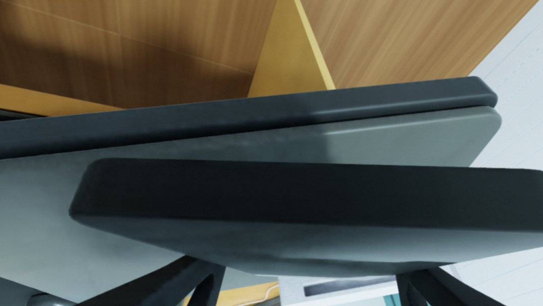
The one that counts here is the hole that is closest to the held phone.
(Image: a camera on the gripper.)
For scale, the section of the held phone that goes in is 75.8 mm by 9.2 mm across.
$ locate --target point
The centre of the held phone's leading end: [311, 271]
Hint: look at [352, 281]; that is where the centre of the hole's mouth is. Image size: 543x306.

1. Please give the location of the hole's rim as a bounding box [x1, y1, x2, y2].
[302, 267, 401, 297]
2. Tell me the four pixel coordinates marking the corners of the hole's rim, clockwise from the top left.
[302, 283], [396, 267], [401, 279], [304, 297]
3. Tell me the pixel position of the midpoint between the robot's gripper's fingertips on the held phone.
[310, 253]
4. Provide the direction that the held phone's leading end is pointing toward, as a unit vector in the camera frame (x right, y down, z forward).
[0.03, 0.38, 0.92]
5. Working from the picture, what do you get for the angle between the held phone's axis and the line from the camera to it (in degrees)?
3.7°
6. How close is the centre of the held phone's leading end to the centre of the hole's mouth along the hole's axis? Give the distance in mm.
25.9 mm
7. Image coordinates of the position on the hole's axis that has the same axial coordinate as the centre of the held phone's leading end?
[357, 270]
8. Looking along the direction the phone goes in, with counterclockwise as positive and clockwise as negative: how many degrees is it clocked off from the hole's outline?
-12.4°
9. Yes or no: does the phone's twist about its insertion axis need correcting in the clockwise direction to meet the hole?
No
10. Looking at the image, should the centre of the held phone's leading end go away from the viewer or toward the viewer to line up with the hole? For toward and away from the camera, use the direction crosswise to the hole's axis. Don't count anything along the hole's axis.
away
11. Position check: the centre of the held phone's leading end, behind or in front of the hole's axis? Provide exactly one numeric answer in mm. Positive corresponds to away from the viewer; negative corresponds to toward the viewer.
-11.4
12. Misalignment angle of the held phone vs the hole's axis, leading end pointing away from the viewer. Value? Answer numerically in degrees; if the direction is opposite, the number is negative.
+14.1
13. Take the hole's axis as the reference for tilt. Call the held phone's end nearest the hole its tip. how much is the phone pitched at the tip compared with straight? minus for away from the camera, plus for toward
-14.1°
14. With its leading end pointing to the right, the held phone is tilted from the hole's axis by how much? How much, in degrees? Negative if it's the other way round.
-3.5
